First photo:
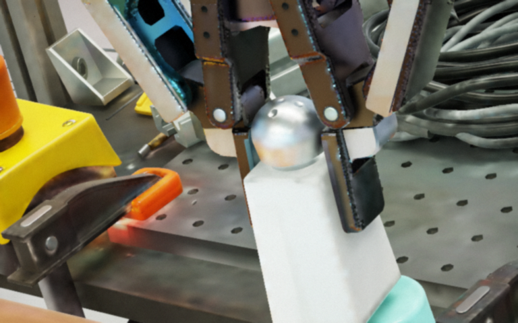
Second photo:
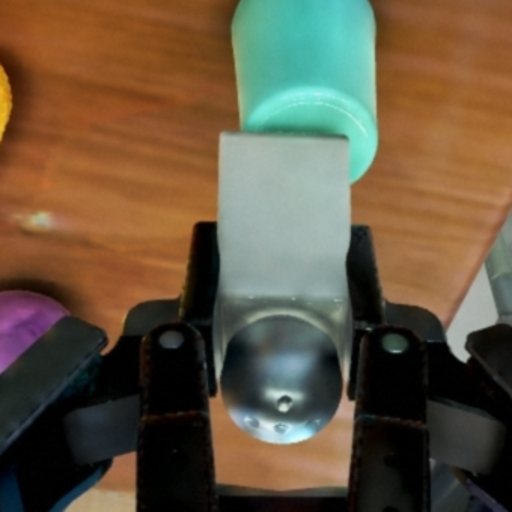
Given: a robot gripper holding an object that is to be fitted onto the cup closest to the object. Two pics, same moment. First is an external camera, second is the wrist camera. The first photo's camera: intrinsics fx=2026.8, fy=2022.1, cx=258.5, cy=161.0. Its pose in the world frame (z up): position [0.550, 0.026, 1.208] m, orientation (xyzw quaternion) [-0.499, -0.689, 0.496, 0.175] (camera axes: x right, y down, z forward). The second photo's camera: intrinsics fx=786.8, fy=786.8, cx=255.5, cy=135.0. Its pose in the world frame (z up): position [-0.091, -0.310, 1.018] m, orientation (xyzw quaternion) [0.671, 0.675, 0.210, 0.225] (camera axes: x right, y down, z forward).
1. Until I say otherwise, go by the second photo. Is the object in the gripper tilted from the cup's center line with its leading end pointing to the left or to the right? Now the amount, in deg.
0°
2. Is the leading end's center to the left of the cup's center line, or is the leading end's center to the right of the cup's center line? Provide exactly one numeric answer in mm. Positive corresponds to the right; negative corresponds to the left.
-7.9
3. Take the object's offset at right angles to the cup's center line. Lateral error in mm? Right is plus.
-7.9 mm
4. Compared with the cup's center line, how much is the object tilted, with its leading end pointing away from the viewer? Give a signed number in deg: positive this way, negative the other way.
1
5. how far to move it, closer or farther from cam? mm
closer, 7.8 mm
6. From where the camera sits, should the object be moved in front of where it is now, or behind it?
in front
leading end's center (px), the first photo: (338,302)
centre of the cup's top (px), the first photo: (370,301)
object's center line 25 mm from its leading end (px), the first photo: (320,240)
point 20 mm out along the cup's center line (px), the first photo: (357,253)
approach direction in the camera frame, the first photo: [0.25, 0.86, 0.45]
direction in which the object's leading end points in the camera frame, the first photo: [0.25, 0.87, 0.43]
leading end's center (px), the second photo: (282,181)
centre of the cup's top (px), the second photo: (309,147)
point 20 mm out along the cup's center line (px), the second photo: (312,193)
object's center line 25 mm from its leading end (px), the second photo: (281,242)
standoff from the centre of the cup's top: 5.1 mm
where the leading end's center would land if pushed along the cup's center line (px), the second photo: (282,170)
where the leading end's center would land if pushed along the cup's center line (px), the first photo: (341,314)
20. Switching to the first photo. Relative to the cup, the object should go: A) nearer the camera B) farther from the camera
B
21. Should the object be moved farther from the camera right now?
Yes
